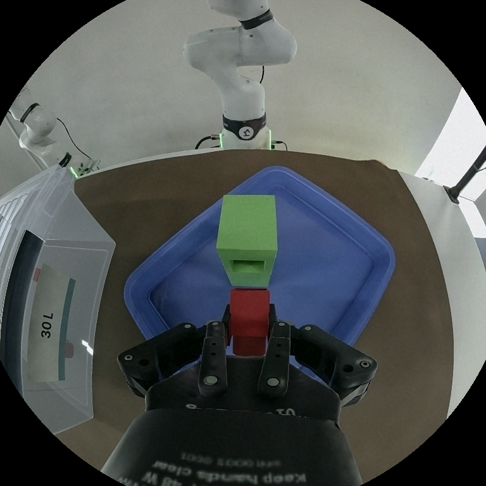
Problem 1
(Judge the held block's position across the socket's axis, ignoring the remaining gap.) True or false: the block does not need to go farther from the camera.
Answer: False

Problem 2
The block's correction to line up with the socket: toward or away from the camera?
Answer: Away

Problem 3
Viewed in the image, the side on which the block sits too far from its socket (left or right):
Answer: Right

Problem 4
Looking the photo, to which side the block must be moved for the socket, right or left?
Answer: Left

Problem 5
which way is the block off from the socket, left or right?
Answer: right

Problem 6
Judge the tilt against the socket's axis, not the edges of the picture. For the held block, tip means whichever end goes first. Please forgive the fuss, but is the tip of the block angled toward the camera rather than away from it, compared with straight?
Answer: Yes

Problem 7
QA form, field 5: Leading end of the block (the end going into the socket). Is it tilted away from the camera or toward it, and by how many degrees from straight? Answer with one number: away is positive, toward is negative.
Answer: -17.3°

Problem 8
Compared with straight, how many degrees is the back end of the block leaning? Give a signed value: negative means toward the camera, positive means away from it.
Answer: +17.3°
